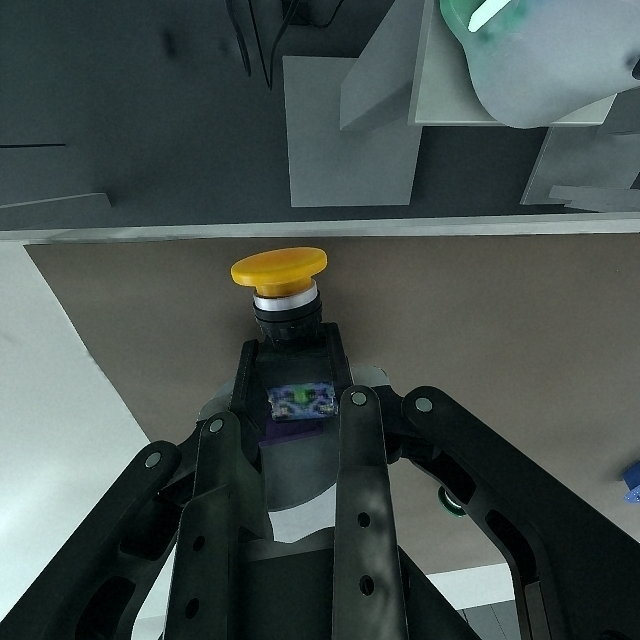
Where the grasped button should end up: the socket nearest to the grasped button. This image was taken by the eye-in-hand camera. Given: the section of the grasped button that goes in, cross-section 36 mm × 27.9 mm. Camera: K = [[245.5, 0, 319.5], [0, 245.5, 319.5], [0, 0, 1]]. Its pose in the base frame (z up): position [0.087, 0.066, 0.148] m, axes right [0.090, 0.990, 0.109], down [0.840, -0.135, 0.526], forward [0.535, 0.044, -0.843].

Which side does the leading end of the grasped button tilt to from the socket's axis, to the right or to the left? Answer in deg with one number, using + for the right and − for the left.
1
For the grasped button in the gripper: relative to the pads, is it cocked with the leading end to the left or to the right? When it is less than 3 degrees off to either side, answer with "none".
Left
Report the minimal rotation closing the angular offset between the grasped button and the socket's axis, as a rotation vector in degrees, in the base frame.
[0, 5, -2]
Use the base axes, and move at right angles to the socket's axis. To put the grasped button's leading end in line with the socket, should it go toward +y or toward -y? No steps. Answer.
-y
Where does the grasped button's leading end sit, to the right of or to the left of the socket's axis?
Right
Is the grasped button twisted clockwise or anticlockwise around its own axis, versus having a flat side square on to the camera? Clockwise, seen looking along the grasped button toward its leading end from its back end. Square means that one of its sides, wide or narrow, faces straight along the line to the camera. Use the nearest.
Clockwise
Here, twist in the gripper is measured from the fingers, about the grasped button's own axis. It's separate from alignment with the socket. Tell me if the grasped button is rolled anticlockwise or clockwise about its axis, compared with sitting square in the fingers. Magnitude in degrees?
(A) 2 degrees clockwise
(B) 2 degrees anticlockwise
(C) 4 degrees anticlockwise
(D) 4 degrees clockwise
D
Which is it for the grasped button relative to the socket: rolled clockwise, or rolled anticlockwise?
Clockwise
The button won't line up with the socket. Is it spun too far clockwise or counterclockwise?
It's spun 10° too far clockwise.
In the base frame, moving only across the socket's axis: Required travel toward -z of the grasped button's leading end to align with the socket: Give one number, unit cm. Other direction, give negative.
0.09
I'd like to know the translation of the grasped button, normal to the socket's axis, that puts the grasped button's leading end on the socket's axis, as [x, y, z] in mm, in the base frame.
[0.0, -15.8, -0.9]
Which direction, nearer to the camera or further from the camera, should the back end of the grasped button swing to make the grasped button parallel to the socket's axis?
Nearer
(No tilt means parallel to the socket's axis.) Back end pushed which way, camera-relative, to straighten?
Toward the camera.
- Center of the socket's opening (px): (280, 411)
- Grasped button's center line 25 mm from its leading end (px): (300, 363)
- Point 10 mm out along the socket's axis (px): (277, 399)
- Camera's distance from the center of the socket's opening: 14.7 cm
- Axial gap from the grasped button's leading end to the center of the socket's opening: 0.69 cm
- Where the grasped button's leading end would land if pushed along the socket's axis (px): (309, 408)
